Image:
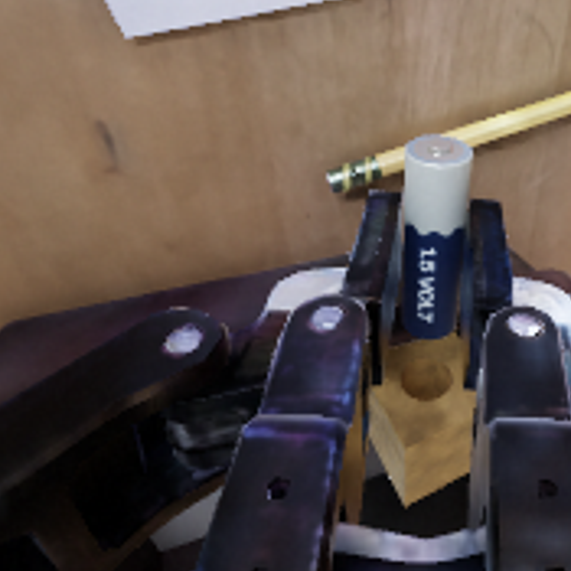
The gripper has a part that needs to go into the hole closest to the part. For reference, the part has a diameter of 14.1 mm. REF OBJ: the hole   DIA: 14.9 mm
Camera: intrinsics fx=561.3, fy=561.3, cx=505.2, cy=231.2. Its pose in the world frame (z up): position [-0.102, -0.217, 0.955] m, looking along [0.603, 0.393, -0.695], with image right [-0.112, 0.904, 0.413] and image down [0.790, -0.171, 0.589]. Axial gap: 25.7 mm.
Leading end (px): (430, 320)
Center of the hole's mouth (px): (426, 378)
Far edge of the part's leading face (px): (431, 302)
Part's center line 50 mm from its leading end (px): (439, 145)
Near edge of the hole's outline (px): (425, 401)
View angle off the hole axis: 37.7°
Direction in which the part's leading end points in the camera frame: [-0.11, 0.81, 0.57]
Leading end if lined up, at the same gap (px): (429, 316)
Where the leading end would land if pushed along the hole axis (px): (427, 383)
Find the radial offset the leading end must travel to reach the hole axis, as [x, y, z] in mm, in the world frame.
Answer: [0.0, 0.2, -1.5]
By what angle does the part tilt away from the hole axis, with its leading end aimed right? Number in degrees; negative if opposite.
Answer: -0.3
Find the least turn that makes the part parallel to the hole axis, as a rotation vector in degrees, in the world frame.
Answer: [0, 2, 1]
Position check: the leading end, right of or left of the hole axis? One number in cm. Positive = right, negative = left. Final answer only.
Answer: 0.0
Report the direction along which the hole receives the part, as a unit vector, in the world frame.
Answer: [1.00, 0.00, 0.00]
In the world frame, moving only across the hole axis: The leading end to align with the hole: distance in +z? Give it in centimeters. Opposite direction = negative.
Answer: -0.2
